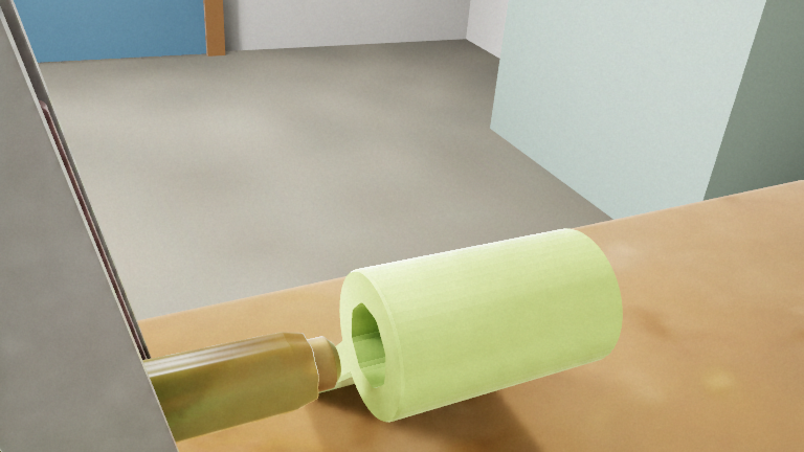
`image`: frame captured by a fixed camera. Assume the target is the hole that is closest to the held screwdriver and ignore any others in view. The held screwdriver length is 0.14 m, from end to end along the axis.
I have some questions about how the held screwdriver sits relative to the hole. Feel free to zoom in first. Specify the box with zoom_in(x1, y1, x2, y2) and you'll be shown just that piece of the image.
zoom_in(70, 92, 430, 452)
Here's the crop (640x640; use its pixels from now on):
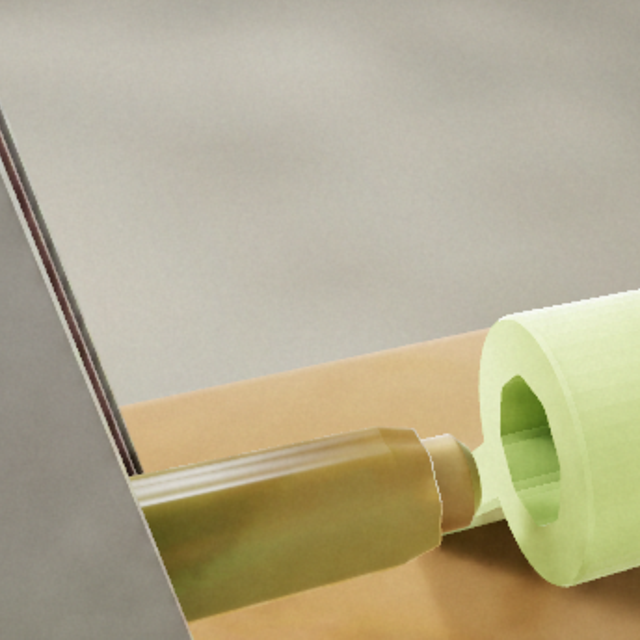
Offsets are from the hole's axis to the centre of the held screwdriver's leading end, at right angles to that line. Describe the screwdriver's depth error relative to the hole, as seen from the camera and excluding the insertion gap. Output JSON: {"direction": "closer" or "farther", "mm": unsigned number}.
{"direction": "farther", "mm": 1}
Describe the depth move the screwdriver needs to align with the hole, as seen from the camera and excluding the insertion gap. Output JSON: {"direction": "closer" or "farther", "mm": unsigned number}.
{"direction": "closer", "mm": 1}
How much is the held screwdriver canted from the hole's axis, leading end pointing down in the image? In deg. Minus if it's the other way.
1
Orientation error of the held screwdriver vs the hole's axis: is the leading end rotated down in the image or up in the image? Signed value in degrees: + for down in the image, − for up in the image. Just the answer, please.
1
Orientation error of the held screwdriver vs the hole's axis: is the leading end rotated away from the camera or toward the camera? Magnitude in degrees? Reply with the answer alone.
Away, 1°
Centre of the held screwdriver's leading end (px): [469, 477]
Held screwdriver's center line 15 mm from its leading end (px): [332, 510]
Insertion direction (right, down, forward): [0.90, -0.16, 0.41]
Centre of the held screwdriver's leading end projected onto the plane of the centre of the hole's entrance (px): [528, 462]
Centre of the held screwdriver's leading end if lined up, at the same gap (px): [469, 465]
